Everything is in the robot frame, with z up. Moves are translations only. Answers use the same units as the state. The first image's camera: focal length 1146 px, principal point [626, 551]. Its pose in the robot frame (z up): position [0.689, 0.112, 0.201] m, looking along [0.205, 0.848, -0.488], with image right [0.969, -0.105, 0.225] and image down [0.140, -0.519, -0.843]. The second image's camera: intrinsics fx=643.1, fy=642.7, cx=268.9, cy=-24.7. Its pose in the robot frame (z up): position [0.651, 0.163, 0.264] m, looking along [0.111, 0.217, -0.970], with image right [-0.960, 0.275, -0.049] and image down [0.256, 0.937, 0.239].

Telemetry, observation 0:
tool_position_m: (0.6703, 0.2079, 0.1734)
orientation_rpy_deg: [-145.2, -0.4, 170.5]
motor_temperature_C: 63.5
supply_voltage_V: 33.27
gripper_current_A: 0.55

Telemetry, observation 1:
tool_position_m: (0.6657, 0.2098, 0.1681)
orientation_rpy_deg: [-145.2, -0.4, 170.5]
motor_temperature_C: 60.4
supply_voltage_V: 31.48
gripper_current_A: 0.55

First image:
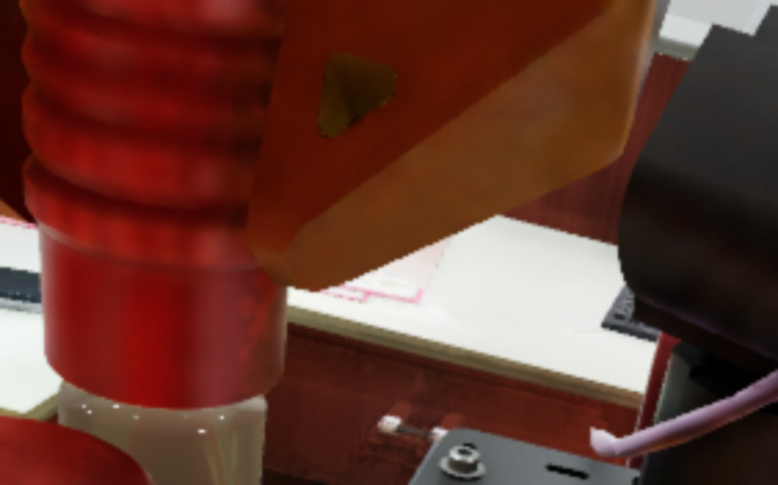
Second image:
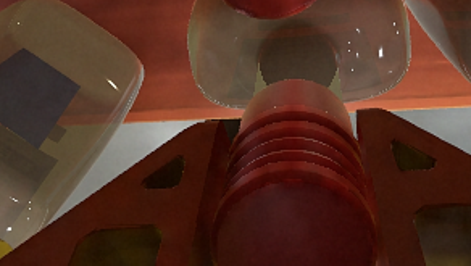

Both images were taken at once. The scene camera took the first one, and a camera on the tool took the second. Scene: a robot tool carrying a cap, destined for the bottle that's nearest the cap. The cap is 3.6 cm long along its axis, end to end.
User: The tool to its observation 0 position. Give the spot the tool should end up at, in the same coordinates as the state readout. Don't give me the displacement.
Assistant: (0.6703, 0.2079, 0.1734)
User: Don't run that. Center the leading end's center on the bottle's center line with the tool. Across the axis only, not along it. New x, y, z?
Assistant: (0.6655, 0.2100, 0.1681)
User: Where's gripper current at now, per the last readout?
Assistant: 0.55 A
